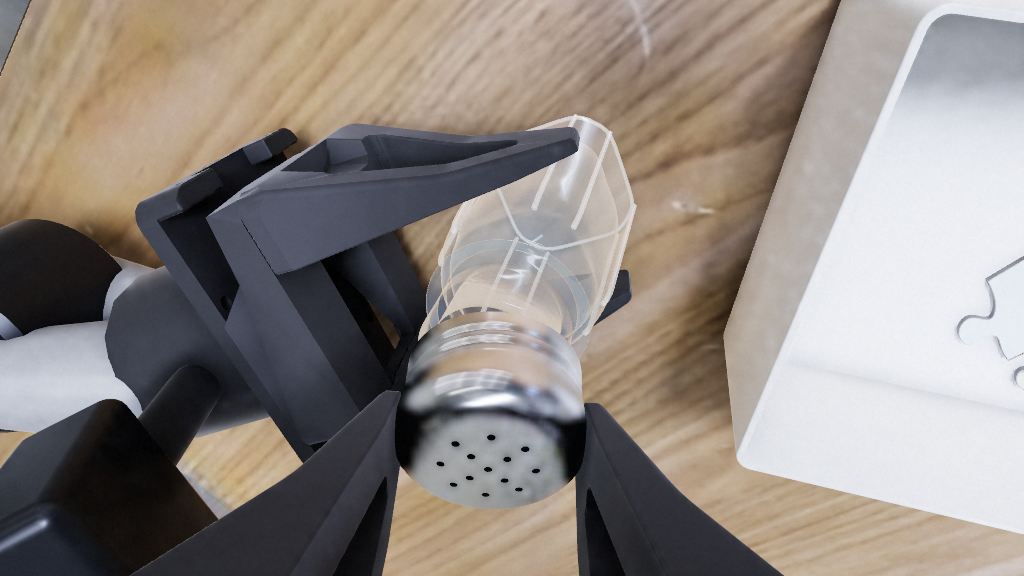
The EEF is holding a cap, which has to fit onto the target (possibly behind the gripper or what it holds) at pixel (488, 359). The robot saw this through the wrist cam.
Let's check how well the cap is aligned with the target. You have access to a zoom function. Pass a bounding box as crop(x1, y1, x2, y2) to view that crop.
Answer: crop(390, 220, 690, 520)
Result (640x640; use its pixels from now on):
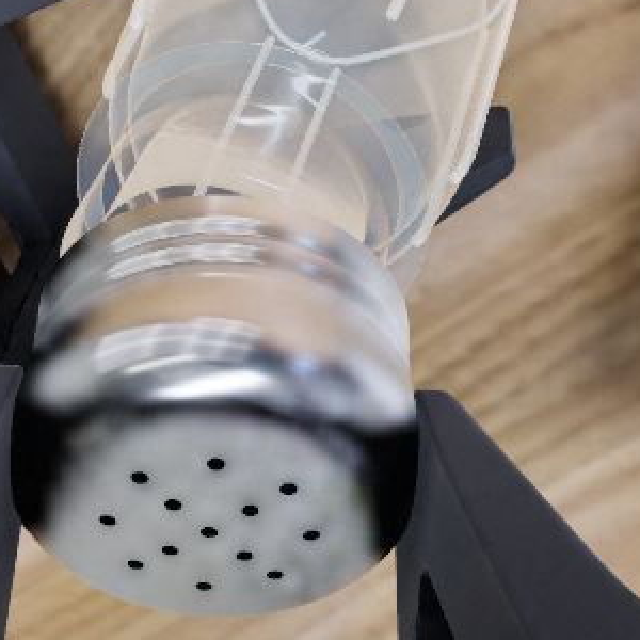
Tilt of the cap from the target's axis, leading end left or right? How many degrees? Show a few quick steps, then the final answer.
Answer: Leading end at x=223, y=332
20 mm back along its center line: x=211, y=519
If it were straight, that would be at x=160, y=490
The difference has a component of 58.2 px right
At about 12.74 px/mm, that's 58.2 / 12.74 = 4.6 mm
Its rear end leans asin(4.6 / 20) = 13° that way, so its leading end points left
Answer: 13° left
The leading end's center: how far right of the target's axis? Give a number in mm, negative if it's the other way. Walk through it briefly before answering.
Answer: Leading end at x=223, y=332, target at x=210, y=297
Gap along the axis ≈ 5.0 mm
Pushed straight on, it lands at x=236, y=299
Its miss has a component of 24.9 px right
Scale that way ≈ 10.67 px/mm
Offset = 24.9 / 10.67 = 2.3 mm
Answer: +2.3
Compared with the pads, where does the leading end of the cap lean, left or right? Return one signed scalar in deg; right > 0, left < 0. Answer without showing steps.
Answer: 0
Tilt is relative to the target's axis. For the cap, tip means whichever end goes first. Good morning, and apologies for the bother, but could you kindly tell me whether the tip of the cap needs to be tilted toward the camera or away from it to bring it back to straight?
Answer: Away
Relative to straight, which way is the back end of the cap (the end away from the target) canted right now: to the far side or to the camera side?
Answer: Far side
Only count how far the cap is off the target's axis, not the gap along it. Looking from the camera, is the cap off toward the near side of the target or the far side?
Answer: Near side
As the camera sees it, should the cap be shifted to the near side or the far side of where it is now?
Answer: the far side
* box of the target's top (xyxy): [61, 160, 367, 419]
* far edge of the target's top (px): x=166, y=405
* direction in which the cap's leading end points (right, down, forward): [0.03, -0.63, 0.78]
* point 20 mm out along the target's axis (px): x=148, y=442
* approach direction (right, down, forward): [0.22, -0.50, 0.84]
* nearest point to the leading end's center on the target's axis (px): x=196, y=329
